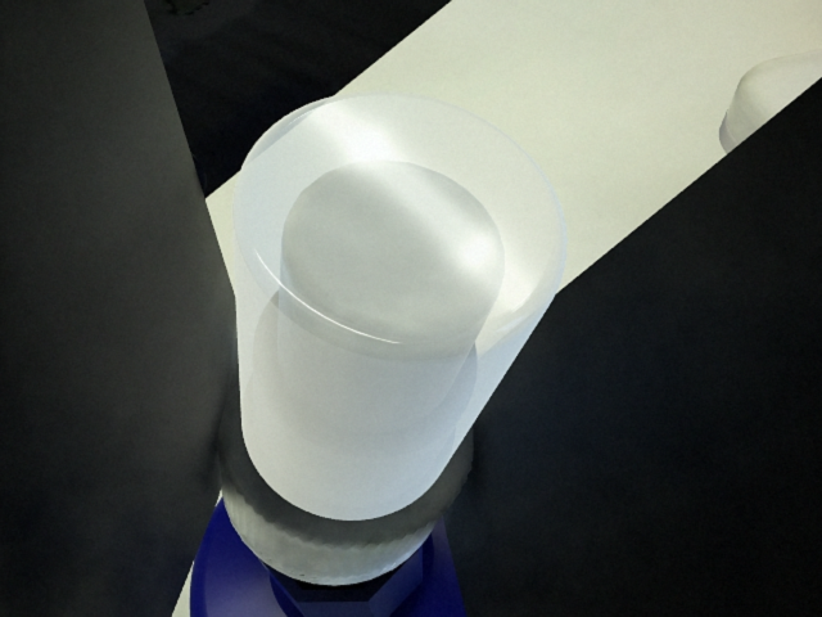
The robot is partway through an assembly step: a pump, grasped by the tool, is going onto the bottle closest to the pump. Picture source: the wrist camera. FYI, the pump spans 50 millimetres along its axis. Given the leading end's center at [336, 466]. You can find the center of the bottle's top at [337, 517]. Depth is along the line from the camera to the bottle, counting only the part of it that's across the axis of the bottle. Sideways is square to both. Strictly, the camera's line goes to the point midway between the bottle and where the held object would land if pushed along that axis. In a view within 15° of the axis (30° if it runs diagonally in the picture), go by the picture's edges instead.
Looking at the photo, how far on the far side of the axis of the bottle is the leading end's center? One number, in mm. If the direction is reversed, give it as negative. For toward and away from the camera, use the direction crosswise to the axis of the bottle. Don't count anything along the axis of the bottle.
3
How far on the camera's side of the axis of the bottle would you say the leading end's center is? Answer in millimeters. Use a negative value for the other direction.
-3
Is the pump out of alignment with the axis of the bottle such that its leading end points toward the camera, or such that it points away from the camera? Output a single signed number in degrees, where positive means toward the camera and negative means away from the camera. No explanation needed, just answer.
-10
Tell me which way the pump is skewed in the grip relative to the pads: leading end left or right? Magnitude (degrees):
Right, 1°
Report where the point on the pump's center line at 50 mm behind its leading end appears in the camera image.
[407, 204]
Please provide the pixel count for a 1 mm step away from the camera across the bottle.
7.4
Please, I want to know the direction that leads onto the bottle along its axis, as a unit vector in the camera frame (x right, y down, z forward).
[0.05, 0.61, 0.79]
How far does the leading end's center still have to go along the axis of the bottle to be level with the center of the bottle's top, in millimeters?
7 mm
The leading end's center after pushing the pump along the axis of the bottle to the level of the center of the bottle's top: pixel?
[344, 489]
